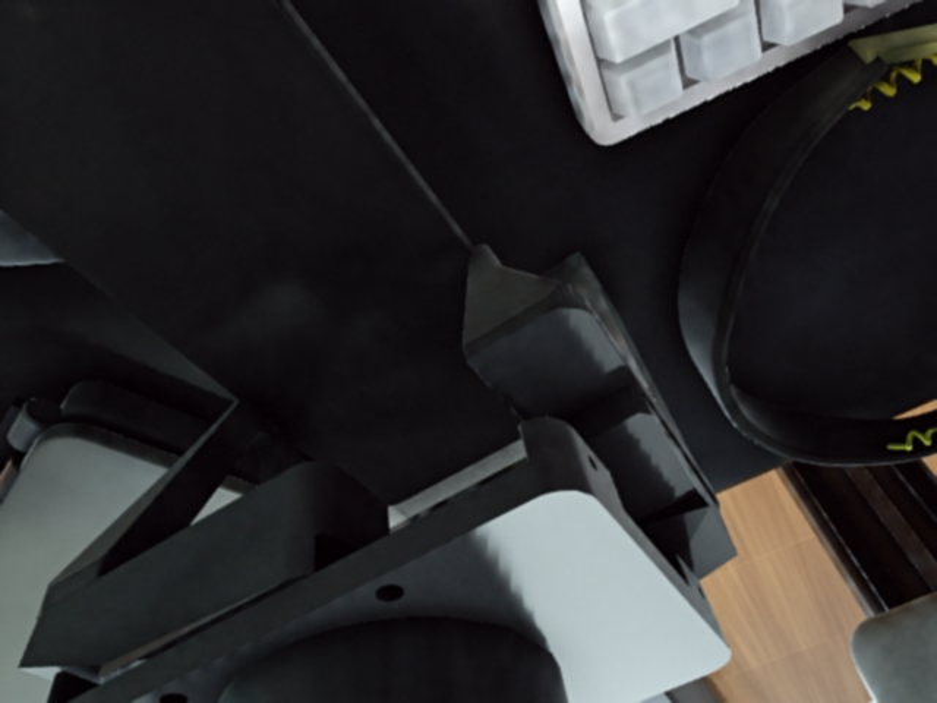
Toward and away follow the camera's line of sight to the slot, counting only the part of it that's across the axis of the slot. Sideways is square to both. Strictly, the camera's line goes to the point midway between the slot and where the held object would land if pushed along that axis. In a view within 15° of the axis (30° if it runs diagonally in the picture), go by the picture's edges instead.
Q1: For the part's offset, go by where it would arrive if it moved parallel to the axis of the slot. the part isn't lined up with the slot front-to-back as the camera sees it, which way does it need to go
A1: forward, toward the camera
